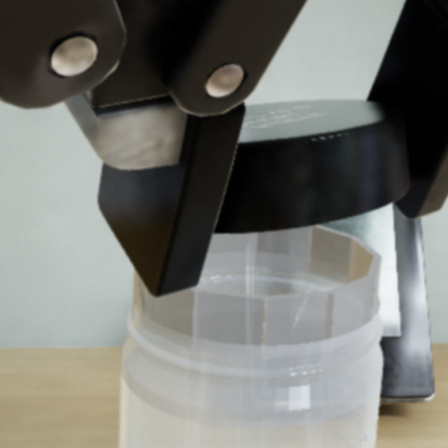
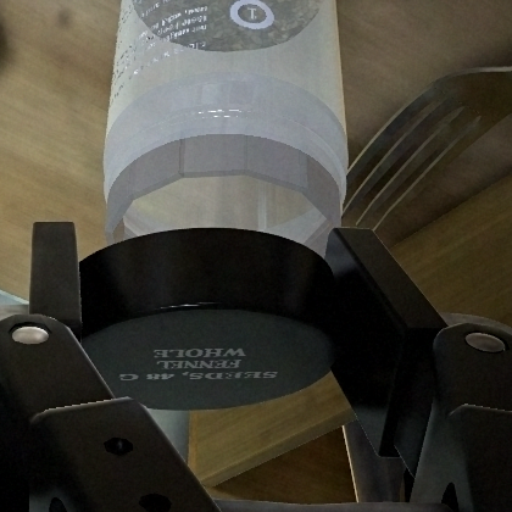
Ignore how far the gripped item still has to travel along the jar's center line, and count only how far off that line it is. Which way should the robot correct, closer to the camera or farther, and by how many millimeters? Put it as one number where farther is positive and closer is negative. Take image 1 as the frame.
-4.9 mm

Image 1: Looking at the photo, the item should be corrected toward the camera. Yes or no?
Yes

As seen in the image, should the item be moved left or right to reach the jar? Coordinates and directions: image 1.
Left

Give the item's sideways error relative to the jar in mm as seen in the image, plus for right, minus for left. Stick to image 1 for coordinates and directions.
+1.7 mm

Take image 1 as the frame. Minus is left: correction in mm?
-1.7 mm

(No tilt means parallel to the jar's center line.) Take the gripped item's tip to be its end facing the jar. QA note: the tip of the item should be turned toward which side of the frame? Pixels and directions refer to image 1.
Left

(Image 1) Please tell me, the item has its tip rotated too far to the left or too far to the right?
Too far to the right.

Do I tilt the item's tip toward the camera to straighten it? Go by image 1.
No.

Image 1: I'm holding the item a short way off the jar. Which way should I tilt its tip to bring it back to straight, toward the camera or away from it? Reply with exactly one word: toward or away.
away

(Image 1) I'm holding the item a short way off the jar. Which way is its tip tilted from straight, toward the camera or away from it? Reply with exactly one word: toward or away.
toward
